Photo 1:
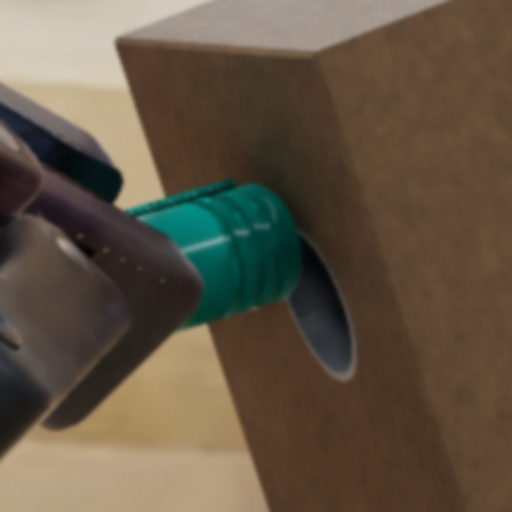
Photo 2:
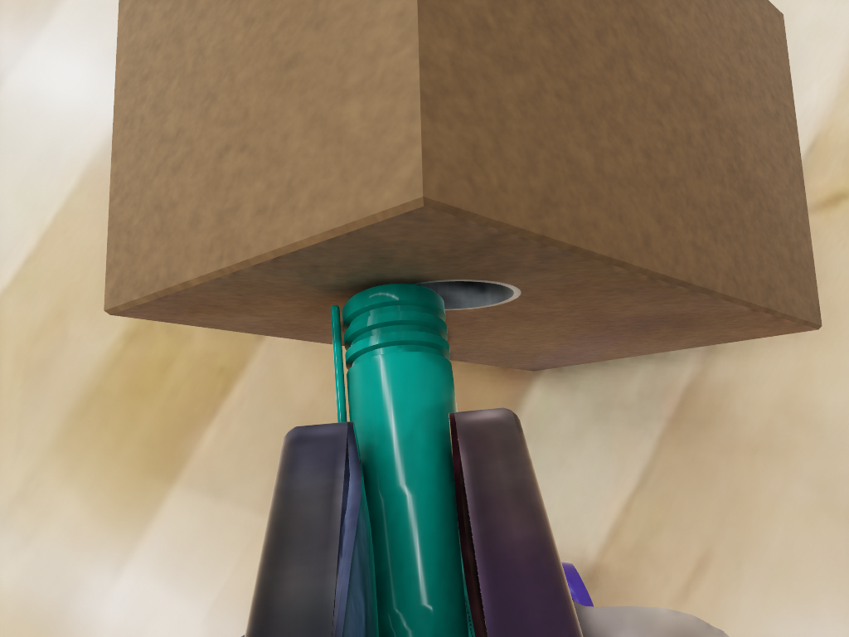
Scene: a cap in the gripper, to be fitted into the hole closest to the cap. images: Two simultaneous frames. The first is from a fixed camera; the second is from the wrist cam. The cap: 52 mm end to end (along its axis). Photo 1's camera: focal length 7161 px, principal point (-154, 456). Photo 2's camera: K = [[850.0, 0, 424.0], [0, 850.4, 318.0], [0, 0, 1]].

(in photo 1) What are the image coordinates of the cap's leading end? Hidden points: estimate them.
(265, 235)
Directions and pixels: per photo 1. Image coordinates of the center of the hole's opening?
(311, 294)
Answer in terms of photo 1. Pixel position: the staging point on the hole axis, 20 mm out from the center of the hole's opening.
(132, 366)
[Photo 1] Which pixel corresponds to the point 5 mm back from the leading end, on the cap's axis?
(224, 248)
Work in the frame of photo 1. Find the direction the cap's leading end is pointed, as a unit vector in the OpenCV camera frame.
[0.84, -0.27, 0.47]
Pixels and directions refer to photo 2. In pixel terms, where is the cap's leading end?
(386, 305)
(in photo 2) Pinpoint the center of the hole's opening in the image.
(443, 296)
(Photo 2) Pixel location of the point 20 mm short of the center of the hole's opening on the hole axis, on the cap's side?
(448, 463)
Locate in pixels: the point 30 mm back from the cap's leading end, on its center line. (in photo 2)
(414, 567)
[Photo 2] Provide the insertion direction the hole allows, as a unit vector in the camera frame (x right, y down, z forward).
[-0.03, -0.98, 0.20]
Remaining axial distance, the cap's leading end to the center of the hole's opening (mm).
2 mm
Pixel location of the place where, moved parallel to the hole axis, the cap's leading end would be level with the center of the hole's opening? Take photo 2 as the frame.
(386, 292)
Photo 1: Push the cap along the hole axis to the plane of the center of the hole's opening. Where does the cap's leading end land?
(279, 229)
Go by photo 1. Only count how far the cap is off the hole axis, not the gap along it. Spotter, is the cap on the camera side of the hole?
No
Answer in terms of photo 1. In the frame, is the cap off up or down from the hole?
up
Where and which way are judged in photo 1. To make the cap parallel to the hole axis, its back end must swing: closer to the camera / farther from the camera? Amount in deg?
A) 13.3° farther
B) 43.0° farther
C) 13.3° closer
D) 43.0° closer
A
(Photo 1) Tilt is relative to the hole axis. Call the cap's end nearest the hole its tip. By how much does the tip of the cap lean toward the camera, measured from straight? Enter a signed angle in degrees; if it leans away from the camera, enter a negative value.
-13.3°
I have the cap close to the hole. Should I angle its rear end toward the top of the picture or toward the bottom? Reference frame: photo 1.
Bottom
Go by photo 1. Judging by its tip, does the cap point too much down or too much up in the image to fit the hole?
down
